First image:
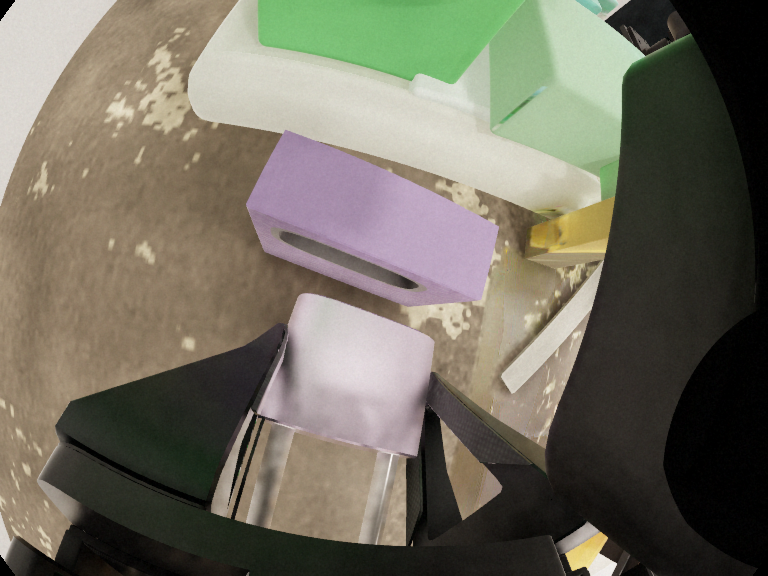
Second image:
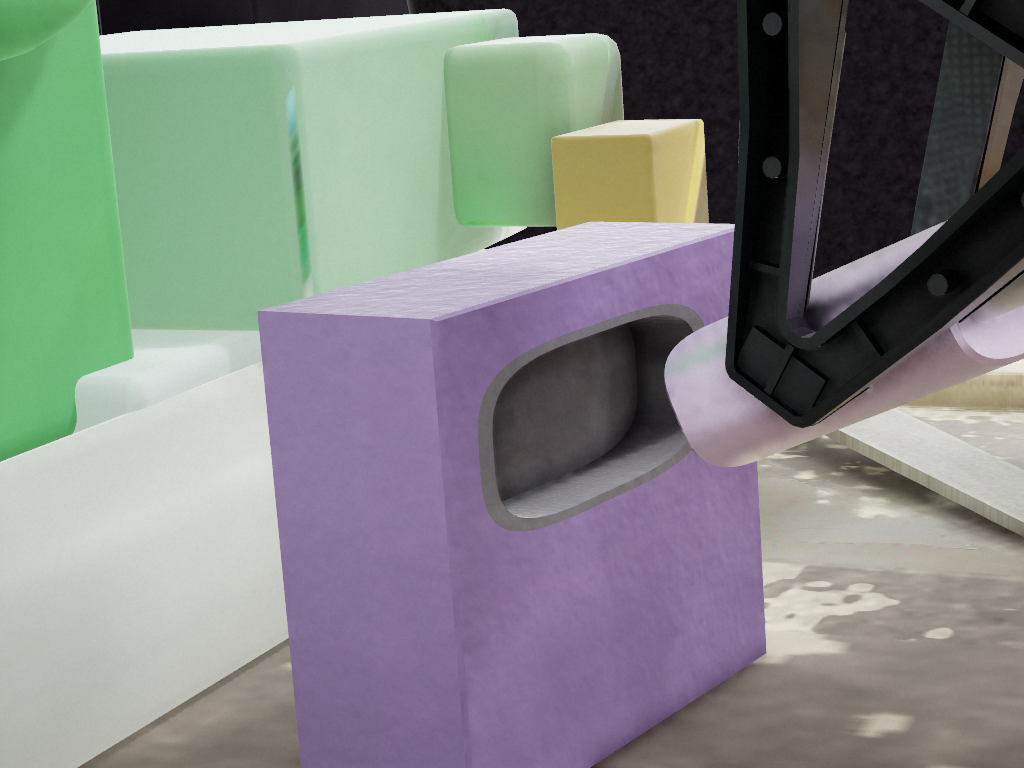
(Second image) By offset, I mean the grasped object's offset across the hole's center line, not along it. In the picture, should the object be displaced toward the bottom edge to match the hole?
Yes
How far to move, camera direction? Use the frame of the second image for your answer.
12 mm toward the camera.
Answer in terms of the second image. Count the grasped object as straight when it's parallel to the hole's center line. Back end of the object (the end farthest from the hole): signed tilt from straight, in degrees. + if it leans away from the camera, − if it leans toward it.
-6°
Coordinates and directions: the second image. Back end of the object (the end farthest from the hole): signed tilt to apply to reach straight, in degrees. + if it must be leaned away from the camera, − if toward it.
6°
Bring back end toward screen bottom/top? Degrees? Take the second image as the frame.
Toward screen bottom, 22°
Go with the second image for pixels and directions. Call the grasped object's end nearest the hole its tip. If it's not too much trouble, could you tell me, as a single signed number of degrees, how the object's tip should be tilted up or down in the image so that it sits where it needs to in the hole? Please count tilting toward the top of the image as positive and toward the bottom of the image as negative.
+22°
